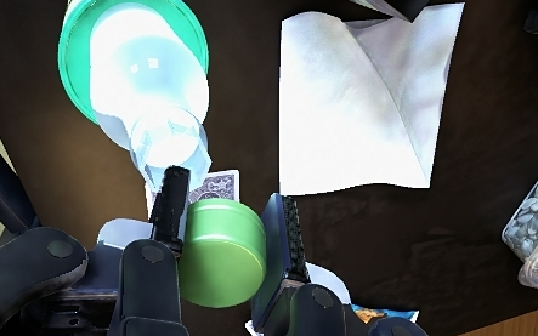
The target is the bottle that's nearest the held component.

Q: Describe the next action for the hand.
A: Tilt the held component's rear end 17° to the right and 3° toward the viewer, pivoting on its leading end. Move the held component 4 mm to the left and 15 mm toward the viewer. Then guide it straight on.

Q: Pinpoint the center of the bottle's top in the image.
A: (175, 165)

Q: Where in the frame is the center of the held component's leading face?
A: (217, 235)

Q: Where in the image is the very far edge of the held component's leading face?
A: (231, 268)

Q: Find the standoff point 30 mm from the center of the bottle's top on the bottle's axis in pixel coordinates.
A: (193, 214)

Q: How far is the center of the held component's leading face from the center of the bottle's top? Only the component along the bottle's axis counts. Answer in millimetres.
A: 22 mm

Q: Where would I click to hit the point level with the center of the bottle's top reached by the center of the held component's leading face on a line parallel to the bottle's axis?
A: (202, 199)

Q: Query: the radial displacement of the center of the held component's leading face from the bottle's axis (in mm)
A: 15
